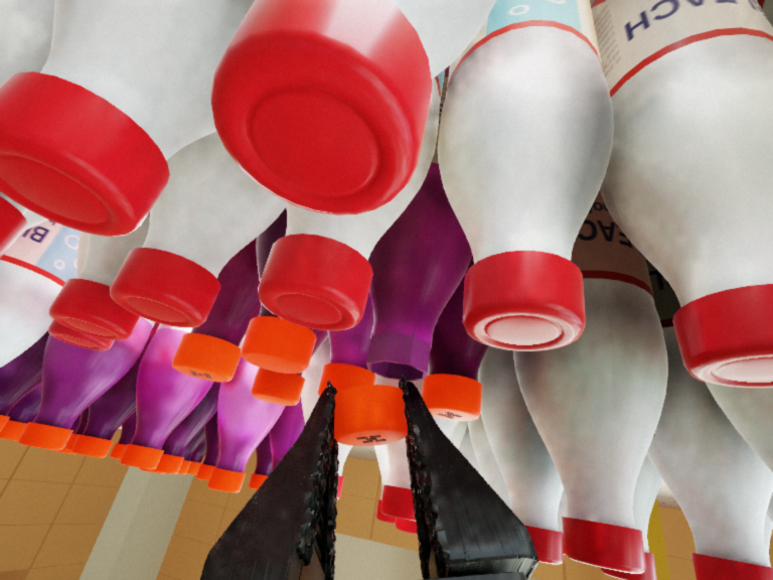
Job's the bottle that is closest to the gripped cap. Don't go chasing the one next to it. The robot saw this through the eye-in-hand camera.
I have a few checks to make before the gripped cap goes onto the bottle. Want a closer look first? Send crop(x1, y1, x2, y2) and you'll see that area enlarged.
crop(300, 320, 460, 480)
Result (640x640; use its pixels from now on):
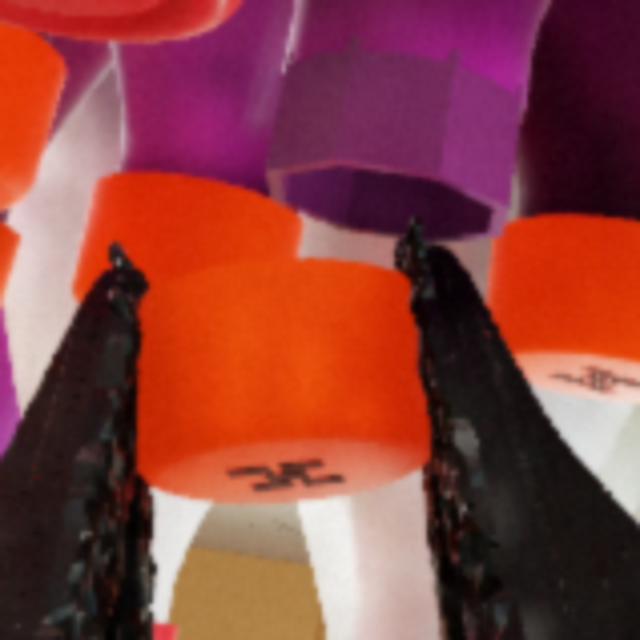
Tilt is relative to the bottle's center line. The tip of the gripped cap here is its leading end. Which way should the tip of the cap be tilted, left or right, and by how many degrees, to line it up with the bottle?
Right, 13 degrees
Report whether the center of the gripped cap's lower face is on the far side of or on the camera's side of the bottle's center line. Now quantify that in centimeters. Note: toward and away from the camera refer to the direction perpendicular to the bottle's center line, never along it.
Far side, 1.37 cm
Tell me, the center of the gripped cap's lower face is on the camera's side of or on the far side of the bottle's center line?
Far side
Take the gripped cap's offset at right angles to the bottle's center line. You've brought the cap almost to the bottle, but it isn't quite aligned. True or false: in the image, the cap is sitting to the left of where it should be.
True
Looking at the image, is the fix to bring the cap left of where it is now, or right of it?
The fix is to bring it right.
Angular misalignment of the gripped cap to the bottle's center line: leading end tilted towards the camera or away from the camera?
Away
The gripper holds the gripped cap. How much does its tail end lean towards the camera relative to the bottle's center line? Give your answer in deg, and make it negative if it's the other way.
6
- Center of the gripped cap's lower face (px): x=279, y=311
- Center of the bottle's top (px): x=386, y=204
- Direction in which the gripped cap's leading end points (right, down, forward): [-0.07, -0.83, 0.56]
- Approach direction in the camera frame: [0.16, -0.87, 0.47]
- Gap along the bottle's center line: 0.88 cm
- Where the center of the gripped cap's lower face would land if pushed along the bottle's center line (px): x=294, y=226
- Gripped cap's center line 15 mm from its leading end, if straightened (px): x=251, y=465
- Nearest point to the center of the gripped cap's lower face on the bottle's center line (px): x=372, y=295
